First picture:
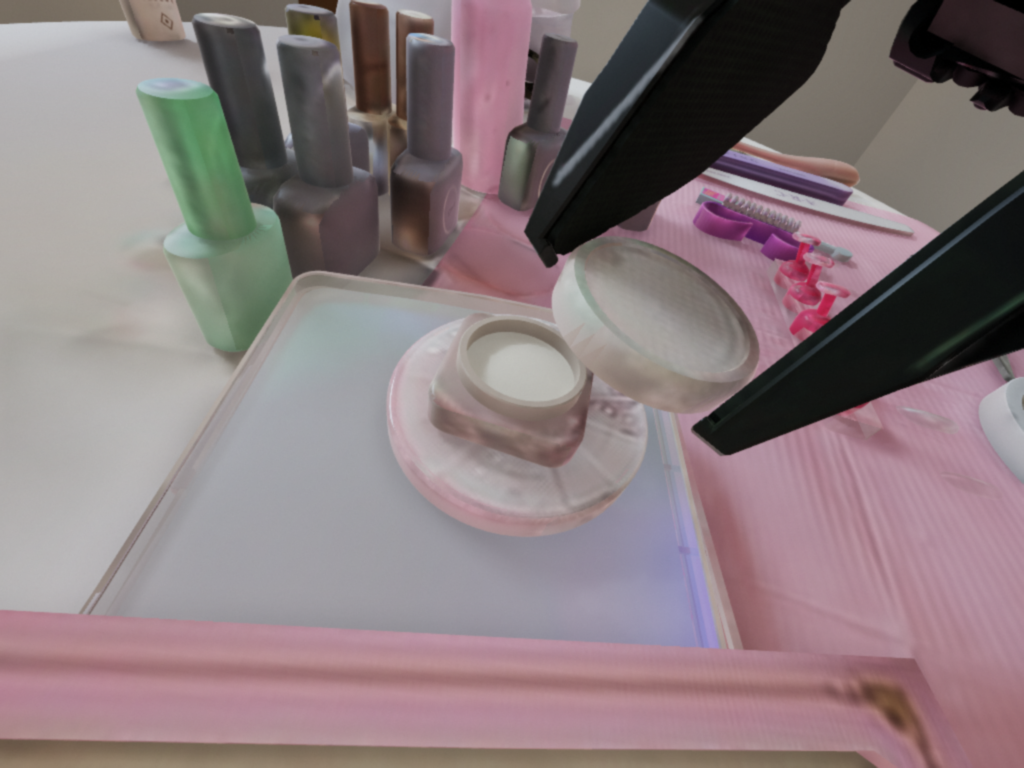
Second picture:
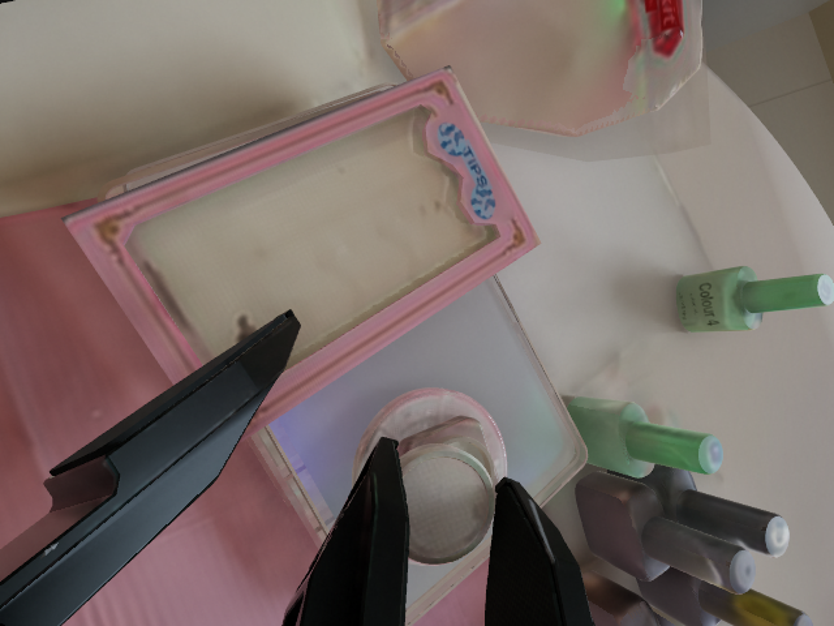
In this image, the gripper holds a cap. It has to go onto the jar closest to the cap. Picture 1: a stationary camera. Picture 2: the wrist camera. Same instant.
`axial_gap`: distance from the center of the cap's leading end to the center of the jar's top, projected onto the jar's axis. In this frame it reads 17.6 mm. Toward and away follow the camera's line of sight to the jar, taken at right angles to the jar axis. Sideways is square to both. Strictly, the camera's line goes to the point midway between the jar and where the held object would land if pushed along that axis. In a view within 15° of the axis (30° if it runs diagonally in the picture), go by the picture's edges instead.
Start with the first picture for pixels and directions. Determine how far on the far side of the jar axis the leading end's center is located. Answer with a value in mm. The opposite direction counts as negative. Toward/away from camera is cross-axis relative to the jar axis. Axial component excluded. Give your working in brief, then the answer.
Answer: The first picture: leading end at (643, 331), jar at (523, 356)
The second picture: leading end at (433, 499), jar at (460, 475)
Let g be the gap along the axis, d the offset away from the first picture's camera, and s the offset to the right in the first picture
s ≈ 17.6 mm
In the first picture it looks 8.9 mm out along the axis: 0.73 g + 0.67 d - 0.1 s = 8.9
In the second picture it looks 8.6 mm across the axis (down is positive): 0.77 d + 0.64 s = 8.6
Solving: g = 17.8 mm, d = -3.5 mm
So: -3.5
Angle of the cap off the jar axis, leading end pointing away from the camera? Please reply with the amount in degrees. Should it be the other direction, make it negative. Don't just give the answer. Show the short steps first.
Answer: Leading end at (643, 331)
10 mm back along its center line: (682, 282)
If it were straight, that would be at (672, 277)
The difference has a component of 0.8 px towards the camera
At about 3.55 px/mm, that's 0.8 / 3.55 = 0.2 mm
Its back end leans asin(0.2 / 10) = 1° that way, so its leading end points away from the camera
So: 1
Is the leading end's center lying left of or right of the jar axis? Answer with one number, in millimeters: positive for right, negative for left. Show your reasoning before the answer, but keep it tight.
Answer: Leading end at (643, 331), jar at (523, 356)
Gap along the axis ≈ 17.6 mm
Pushed straight on, it lands at (604, 402)
Its miss has a component of 92.5 px right
Scale that way ≈ 5.25 px/mm
Offset = 92.5 / 5.25 = 17.6 mm
So: 17.6
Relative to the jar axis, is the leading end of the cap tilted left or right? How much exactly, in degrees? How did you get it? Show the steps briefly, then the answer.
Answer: Leading end at (643, 331)
10 mm back along its center line: (682, 282)
If it were straight, that would be at (672, 277)
The difference has a component of 10.5 px right
At about 7.39 px/mm, that's 10.5 / 7.39 = 1.4 mm
Its back end leans asin(1.4 / 10) = 8° that way, so its leading end points left
So: 8° left
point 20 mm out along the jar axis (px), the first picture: (548, 269)
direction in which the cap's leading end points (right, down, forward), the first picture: [-0.30, 0.59, 0.75]
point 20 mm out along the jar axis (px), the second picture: (494, 492)
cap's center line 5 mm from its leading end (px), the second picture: (439, 505)
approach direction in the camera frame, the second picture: [-0.40, 0.08, 0.91]
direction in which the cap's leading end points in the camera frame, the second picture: [-0.27, 0.08, 0.96]
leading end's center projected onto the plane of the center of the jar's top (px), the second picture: (408, 483)
